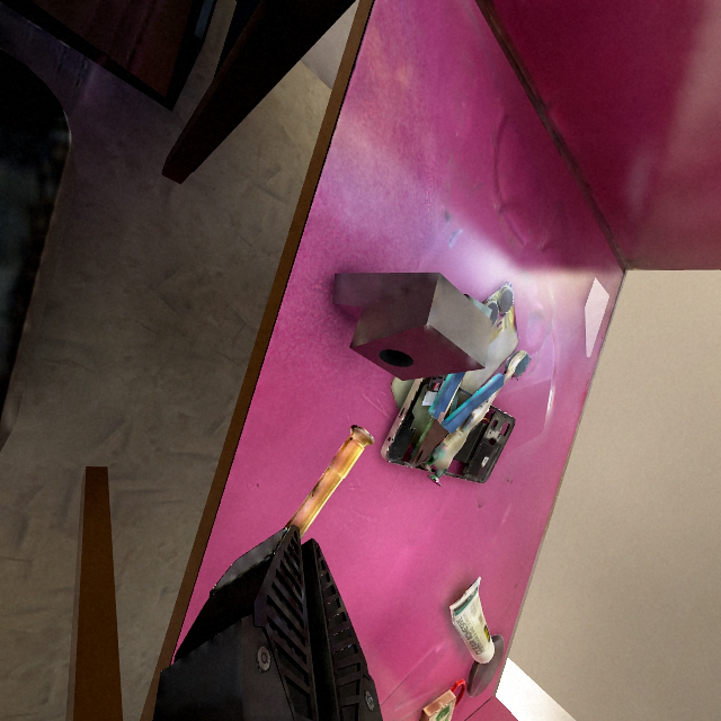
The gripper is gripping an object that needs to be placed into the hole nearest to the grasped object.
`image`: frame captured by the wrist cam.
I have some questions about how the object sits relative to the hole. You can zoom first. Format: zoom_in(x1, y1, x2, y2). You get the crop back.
zoom_in(200, 250, 460, 510)
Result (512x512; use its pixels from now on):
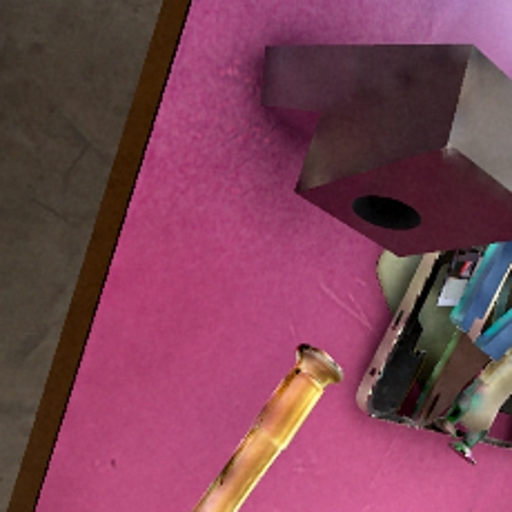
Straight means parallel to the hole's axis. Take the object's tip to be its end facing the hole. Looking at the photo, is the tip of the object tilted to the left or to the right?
To the right.
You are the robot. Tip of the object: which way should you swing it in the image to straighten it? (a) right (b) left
b
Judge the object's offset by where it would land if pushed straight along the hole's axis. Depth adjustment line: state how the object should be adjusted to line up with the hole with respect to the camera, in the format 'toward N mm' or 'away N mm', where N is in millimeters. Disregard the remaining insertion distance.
toward 11.1 mm
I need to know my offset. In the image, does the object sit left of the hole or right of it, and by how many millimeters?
Left of it, 5.1 mm
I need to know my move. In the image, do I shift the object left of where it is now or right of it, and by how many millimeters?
Right of it, 5.1 mm
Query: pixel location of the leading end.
[323, 357]
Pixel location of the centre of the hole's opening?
[386, 213]
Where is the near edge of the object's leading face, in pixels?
[326, 349]
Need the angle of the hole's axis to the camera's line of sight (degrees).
65.1
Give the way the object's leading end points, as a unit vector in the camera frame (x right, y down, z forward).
[0.56, -0.70, 0.43]
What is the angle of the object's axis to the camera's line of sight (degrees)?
73.7
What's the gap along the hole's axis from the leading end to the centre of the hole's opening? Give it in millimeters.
36.4 mm
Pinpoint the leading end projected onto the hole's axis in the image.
[347, 354]
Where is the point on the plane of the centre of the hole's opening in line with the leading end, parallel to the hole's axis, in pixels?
[361, 225]
